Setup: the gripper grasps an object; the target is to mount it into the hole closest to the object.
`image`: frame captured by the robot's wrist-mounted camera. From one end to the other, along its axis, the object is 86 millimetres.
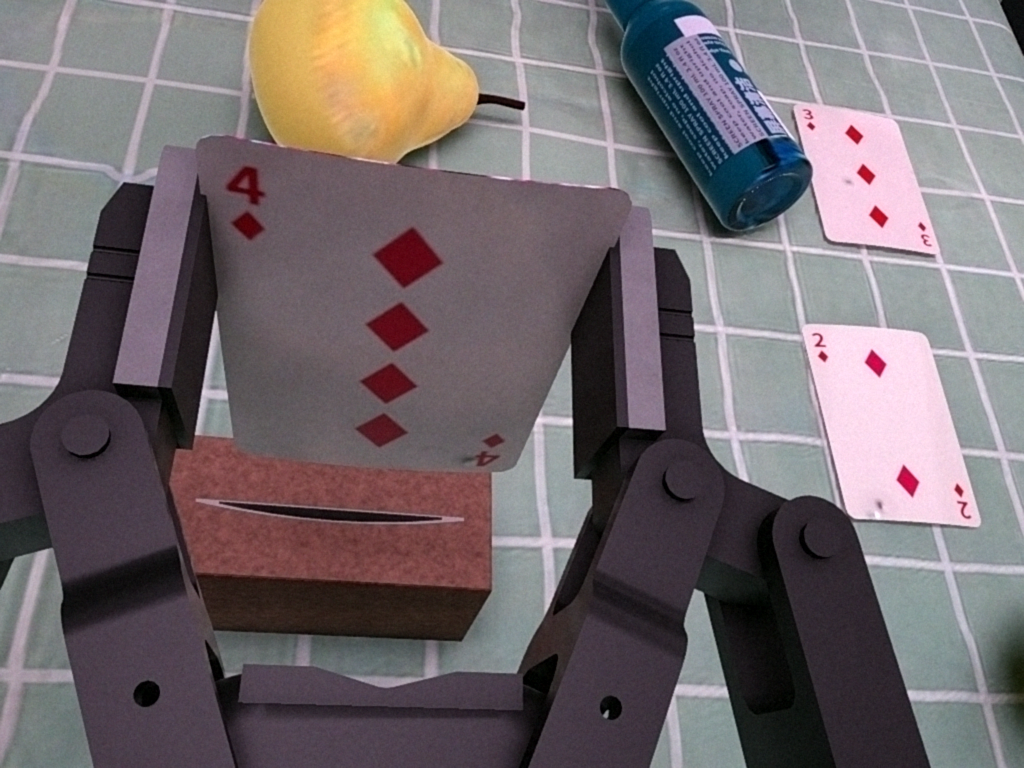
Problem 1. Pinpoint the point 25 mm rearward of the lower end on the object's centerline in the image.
[386, 404]
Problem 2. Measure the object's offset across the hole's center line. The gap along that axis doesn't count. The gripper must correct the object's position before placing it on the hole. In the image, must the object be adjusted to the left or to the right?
To the left
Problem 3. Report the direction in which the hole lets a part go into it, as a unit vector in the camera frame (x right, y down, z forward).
[-0.21, 0.51, 0.84]
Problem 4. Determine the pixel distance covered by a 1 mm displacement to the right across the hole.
3.9
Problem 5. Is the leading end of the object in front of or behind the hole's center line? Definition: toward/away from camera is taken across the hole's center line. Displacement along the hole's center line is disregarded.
In front
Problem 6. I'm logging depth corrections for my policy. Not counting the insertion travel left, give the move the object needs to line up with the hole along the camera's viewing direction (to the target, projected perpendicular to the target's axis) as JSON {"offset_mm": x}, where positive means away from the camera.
{"offset_mm": 12.1}
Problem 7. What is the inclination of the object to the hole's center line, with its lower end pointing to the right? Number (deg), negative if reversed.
1.1
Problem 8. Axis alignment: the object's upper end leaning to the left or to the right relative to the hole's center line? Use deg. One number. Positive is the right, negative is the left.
-1.1
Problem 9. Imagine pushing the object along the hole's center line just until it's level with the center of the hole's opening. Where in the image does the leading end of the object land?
[357, 562]
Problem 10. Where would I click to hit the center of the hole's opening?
[332, 515]
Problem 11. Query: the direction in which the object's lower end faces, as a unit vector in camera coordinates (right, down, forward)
[-0.19, 0.51, 0.84]
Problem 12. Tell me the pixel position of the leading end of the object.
[377, 464]
